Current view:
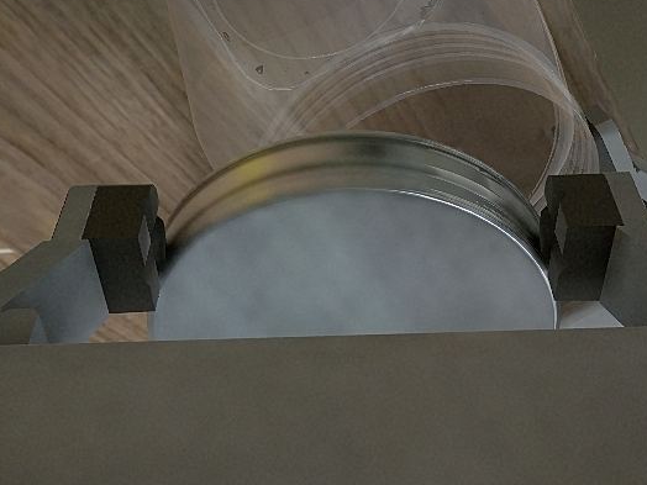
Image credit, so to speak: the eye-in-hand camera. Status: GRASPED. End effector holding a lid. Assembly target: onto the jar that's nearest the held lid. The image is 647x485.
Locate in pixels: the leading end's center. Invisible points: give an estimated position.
(353, 286)

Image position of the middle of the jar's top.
(441, 223)

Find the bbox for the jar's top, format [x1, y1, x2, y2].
[272, 77, 600, 340]

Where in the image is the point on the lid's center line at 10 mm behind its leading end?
(354, 322)

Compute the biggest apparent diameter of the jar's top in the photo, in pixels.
347

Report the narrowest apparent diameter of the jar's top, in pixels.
238

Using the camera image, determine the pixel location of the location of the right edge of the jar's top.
(600, 156)

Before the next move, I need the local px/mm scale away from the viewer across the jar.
3.1

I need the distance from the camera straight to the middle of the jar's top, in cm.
20.1 cm

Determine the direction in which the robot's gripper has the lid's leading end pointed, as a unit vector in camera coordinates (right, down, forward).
[-0.02, -0.69, 0.72]

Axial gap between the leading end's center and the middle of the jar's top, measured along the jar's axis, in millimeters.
11 mm

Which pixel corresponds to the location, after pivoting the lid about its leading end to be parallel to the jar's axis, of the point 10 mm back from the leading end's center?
(366, 320)

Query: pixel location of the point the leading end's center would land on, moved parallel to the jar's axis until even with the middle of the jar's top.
(341, 252)

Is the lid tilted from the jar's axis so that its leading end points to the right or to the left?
right

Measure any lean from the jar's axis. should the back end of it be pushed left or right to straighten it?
right
